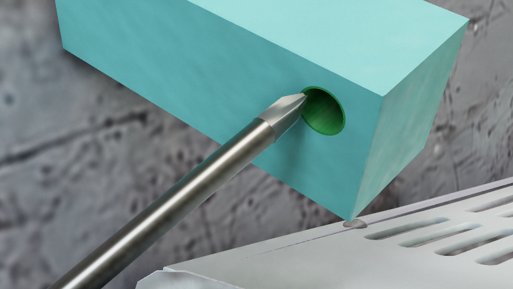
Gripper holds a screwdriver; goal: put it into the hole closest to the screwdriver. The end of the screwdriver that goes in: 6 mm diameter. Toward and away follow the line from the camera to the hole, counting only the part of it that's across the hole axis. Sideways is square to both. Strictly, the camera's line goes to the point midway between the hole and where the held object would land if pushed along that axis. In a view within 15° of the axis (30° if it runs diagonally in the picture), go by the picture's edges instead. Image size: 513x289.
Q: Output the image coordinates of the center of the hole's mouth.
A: (321, 111)

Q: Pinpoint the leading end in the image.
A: (305, 96)

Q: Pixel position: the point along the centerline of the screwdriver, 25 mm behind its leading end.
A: (216, 170)

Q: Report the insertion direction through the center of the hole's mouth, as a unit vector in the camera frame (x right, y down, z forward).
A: [0.69, -0.55, 0.47]

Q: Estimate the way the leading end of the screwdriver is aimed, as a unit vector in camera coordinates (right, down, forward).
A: [0.73, -0.59, 0.35]

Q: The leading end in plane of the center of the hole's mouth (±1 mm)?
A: Yes

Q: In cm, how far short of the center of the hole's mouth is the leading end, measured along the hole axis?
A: 0.06 cm

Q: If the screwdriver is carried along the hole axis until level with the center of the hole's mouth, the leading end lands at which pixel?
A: (307, 95)

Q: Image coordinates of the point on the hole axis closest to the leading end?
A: (319, 112)

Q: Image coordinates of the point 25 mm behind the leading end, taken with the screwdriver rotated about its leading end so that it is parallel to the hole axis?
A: (222, 163)

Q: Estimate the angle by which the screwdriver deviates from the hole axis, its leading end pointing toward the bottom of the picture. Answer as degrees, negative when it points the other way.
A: 0

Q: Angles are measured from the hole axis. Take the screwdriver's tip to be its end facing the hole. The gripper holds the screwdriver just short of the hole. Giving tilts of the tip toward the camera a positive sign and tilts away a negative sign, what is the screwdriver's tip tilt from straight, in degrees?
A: +8°

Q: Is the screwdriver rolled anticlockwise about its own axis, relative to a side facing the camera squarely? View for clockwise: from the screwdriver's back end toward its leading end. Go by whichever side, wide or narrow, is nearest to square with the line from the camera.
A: Yes

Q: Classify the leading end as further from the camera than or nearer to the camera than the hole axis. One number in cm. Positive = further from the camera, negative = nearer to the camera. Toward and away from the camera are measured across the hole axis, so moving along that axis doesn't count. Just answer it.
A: 0.01

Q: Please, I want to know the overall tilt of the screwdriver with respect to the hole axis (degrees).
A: 8
